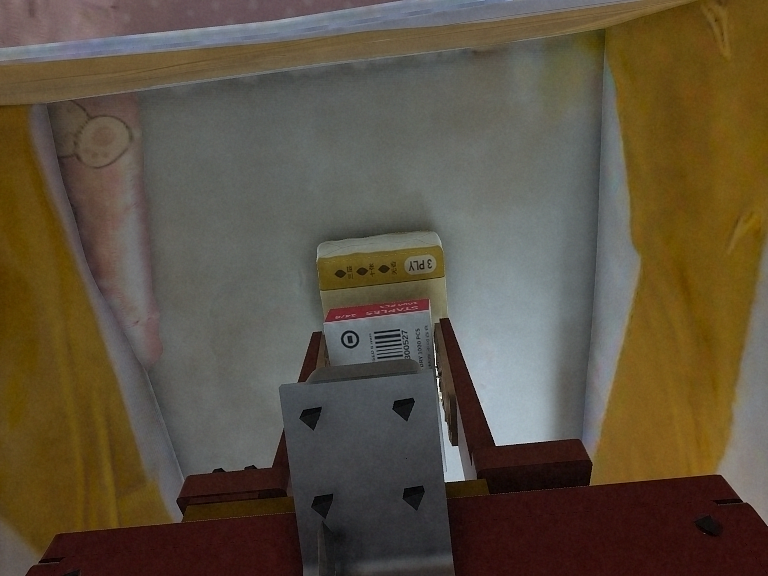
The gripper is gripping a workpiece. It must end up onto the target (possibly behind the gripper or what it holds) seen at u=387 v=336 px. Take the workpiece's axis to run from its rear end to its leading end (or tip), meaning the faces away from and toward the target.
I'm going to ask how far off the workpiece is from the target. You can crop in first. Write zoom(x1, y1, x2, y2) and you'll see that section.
zoom(200, 220, 540, 560)
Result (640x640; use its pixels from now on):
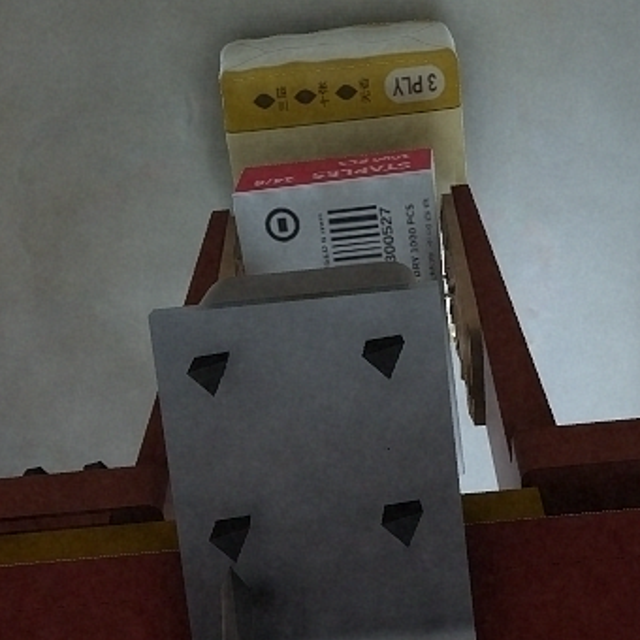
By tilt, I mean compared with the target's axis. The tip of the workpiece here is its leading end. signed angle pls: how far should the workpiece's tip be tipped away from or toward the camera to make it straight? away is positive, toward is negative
-4°
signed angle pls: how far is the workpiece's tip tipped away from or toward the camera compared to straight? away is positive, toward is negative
+4°
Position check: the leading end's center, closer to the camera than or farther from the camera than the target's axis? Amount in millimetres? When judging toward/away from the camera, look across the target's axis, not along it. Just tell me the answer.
Farther, 10.6 mm
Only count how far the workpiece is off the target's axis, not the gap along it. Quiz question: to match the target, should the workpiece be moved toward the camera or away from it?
Toward it
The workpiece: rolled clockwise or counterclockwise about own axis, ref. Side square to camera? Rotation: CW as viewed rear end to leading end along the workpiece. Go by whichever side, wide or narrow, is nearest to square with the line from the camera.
Counterclockwise
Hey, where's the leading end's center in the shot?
(355, 305)
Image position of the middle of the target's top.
(352, 219)
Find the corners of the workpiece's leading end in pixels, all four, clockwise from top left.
(242, 165), (431, 146), (457, 431), (288, 446)
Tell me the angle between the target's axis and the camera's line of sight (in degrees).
28 degrees
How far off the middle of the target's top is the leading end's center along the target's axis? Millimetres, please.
18.8 mm
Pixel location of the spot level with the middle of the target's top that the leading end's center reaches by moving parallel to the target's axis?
(353, 259)
